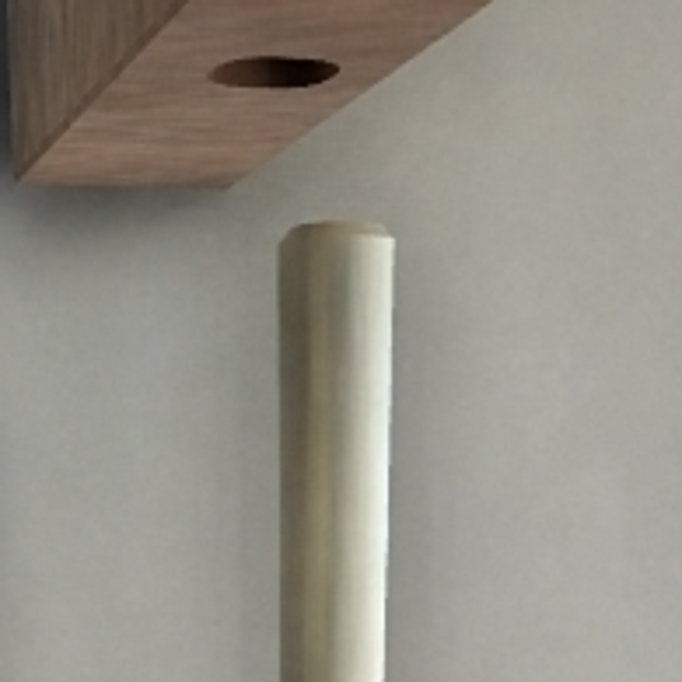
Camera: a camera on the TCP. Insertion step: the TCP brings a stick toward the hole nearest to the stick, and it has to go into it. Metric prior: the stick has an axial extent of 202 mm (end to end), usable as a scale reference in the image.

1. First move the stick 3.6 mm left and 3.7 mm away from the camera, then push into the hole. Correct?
No. That move goes the wrong way. Swing the stick's tail end 4° toward the camera, pivoting on its leading end. Shift the stick 3.6 mm left and 3.7 mm toward the camera. Then push it straight in.
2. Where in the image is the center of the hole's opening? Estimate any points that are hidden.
(273,73)
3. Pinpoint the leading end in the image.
(335,226)
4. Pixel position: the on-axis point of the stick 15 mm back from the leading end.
(334,492)
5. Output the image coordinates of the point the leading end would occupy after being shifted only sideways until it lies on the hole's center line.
(274,217)
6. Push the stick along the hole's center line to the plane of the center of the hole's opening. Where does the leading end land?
(335,86)
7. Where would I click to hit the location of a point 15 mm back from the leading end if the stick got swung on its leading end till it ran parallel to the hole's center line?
(334,491)
